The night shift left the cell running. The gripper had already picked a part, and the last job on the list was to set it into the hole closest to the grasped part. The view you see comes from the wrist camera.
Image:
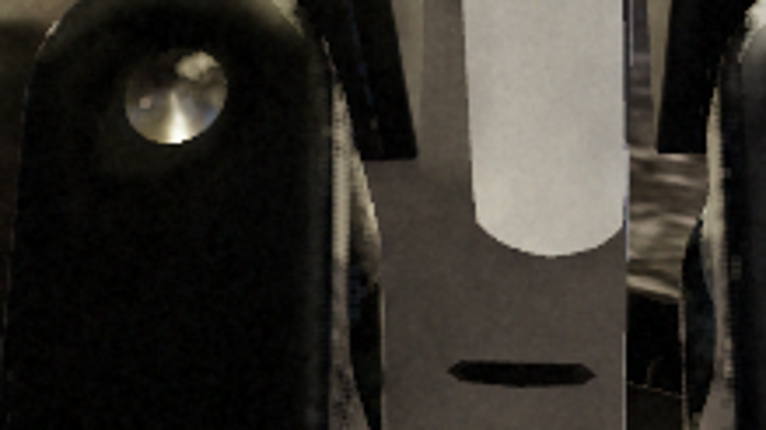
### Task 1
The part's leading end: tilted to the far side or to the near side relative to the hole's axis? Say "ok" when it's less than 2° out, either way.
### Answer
Near side
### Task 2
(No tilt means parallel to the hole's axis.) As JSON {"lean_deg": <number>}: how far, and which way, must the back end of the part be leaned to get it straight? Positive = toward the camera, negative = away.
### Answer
{"lean_deg": 8}
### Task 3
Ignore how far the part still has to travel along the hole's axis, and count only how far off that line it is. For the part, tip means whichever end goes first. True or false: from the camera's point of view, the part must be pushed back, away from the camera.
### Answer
False
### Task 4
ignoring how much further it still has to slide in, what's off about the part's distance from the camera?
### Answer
it's too far
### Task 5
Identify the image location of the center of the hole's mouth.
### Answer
[521, 375]
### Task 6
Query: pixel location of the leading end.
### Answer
[552, 248]
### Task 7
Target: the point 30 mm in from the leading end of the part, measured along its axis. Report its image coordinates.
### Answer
[536, 66]
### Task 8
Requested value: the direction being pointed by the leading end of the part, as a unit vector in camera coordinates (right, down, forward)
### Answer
[0.06, 0.52, 0.85]
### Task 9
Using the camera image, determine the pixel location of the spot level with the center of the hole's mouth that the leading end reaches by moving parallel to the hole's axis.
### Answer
[562, 343]
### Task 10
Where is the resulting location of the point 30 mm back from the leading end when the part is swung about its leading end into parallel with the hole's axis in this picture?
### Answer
[538, 115]
